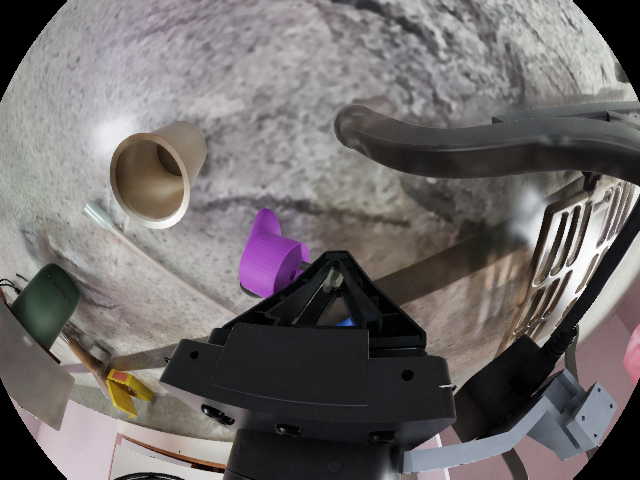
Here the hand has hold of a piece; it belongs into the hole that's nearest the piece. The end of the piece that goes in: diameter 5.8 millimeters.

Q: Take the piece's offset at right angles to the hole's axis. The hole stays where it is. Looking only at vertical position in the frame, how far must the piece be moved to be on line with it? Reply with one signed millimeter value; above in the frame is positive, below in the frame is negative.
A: -7.8 mm

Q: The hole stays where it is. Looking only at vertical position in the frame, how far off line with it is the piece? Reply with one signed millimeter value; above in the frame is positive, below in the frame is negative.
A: +7.8 mm

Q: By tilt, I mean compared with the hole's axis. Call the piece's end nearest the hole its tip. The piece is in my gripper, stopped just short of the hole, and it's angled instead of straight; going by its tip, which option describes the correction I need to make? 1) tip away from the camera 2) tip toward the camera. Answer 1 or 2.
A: 2

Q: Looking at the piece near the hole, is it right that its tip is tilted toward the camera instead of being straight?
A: No

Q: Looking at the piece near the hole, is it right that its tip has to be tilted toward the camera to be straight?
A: Yes
